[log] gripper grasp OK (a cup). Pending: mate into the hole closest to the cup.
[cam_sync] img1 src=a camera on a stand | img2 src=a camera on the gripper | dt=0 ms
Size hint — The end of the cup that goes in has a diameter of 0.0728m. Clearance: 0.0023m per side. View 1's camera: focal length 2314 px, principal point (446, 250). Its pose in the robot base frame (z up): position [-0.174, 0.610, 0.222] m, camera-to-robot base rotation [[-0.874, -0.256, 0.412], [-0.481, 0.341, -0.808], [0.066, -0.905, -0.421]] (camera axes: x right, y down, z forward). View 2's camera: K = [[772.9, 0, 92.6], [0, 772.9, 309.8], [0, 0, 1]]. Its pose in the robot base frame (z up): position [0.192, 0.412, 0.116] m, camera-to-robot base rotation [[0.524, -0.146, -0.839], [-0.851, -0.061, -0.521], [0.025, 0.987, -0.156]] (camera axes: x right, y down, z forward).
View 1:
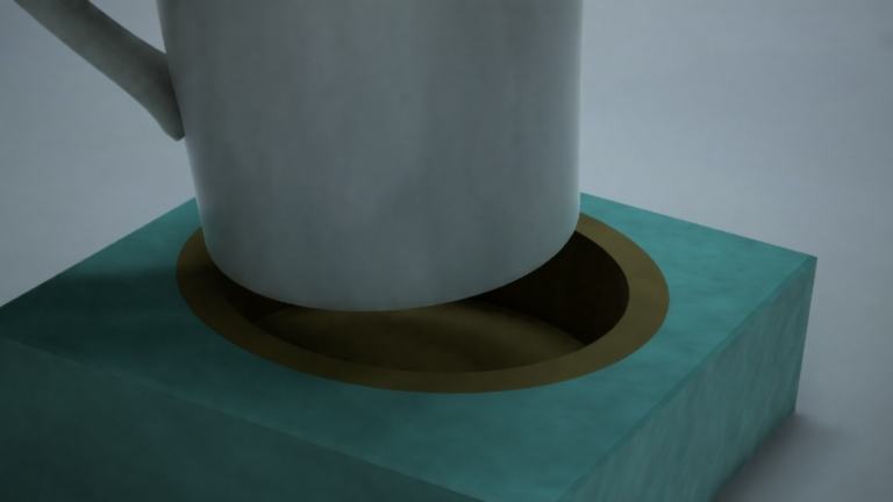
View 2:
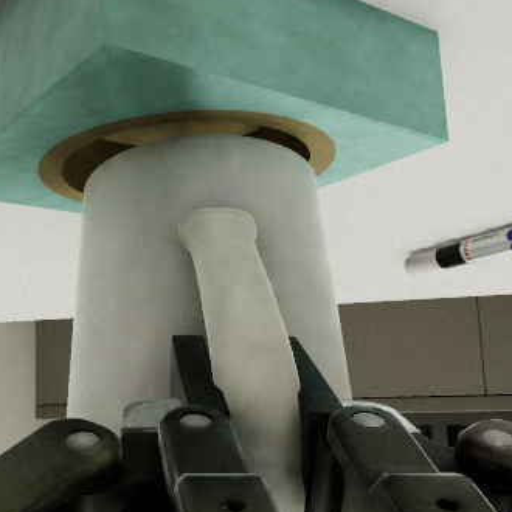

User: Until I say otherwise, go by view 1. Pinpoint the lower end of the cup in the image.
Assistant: (392, 224)

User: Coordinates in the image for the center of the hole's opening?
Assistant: (423, 275)

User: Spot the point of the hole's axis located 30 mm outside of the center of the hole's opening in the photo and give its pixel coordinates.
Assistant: (433, 127)

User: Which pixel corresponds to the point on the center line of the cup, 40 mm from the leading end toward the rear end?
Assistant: (374, 24)

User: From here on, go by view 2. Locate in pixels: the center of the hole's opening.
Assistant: (183, 170)

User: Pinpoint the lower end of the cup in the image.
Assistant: (197, 190)

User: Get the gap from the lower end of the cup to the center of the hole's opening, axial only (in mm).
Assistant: 8.8 mm

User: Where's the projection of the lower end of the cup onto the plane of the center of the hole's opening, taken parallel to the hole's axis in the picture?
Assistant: (196, 163)

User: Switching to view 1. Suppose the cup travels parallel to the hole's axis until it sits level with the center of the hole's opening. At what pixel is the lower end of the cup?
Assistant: (390, 266)

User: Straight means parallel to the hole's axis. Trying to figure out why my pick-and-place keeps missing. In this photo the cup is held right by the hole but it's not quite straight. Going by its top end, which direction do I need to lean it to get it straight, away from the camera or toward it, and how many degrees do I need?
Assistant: Away from the camera, 2°

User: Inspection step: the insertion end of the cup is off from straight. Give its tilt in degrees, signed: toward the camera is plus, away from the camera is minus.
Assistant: -2°

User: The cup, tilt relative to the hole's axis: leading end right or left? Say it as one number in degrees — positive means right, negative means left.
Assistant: 8

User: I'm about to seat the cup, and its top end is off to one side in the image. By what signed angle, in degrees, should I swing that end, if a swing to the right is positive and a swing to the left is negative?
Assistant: 8°

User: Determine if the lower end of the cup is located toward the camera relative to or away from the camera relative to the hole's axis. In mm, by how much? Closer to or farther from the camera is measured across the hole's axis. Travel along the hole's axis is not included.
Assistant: Away, 2.8 mm

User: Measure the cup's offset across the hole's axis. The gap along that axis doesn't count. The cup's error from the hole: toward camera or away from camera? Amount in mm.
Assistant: Away from camera, 2.8 mm.

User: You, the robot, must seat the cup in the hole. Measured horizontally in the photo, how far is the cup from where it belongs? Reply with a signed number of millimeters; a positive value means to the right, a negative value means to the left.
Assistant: -6.4 mm

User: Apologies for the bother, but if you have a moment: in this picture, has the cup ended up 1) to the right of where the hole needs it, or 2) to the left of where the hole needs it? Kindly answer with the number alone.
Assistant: 2
